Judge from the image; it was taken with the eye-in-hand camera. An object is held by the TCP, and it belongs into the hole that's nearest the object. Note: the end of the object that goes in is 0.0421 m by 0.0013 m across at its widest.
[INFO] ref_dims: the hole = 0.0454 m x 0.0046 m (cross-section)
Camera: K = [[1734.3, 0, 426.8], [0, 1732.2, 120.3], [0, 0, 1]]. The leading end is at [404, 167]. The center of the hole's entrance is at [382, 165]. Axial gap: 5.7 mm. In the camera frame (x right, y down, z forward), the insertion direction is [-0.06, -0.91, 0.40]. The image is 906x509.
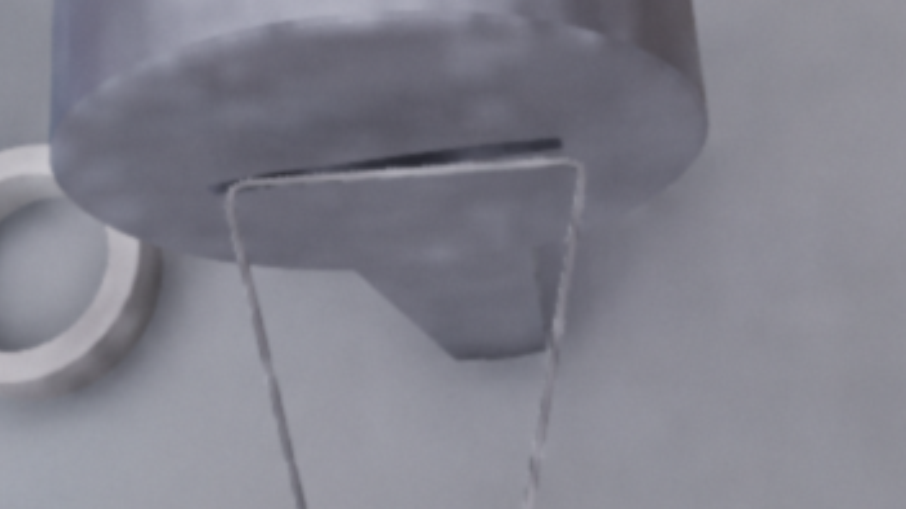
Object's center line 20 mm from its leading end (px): [412, 331]
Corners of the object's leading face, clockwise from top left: [229, 177], [580, 154], [580, 157], [231, 180]
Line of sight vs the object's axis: 67 deg
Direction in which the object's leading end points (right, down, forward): [-0.05, -0.91, 0.41]
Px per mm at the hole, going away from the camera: 3.0
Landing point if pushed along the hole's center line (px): [402, 122]
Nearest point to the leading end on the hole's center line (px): [384, 208]
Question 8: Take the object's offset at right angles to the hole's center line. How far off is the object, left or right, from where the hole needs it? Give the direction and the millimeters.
2.7 mm right
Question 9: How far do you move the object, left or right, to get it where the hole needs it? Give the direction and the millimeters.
2.7 mm left
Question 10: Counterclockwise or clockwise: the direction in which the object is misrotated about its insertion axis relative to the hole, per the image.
clockwise
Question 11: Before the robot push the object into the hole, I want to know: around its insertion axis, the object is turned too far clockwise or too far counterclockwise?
Too far clockwise
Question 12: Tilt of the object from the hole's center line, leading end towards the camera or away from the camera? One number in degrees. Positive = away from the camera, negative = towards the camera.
1
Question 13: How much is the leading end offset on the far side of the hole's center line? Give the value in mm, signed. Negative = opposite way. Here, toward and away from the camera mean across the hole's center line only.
-12.9
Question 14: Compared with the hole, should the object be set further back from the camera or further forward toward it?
Further back
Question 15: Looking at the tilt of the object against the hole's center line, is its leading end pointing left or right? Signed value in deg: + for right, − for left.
1
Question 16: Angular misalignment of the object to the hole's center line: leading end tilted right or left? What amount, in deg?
1 deg right
